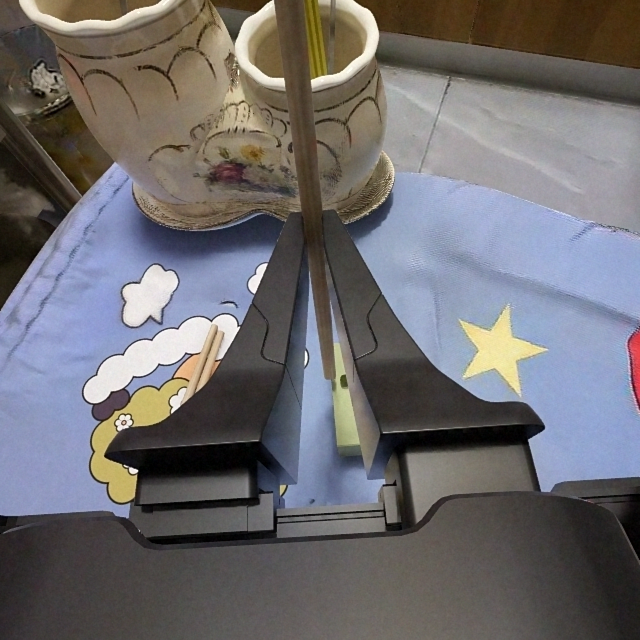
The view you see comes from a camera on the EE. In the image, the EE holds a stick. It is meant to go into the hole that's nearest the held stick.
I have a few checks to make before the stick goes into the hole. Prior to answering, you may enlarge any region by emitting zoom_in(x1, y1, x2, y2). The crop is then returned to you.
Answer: zoom_in(290, 330, 390, 430)
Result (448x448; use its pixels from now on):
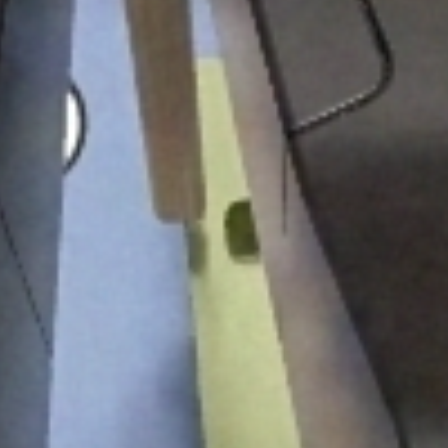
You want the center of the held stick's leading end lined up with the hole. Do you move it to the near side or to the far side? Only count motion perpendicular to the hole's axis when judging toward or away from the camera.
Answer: Near side
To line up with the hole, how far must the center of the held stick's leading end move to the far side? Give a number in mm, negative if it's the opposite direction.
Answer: -1.8
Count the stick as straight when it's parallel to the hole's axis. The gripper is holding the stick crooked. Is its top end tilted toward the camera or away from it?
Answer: away
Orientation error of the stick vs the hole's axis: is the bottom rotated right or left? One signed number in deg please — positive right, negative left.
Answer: -2
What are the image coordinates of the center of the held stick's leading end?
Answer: (179, 199)
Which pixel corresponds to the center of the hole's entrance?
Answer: (259, 230)
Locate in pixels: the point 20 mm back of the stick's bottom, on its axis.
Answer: (172, 135)
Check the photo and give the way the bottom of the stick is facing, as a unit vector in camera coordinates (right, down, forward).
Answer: [0.06, 0.46, 0.89]
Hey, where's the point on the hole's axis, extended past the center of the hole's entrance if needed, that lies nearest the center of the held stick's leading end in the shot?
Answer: (257, 202)
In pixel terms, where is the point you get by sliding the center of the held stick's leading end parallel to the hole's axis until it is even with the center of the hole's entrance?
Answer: (185, 227)
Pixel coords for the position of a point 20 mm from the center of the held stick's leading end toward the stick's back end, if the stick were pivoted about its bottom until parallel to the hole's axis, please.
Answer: (167, 142)
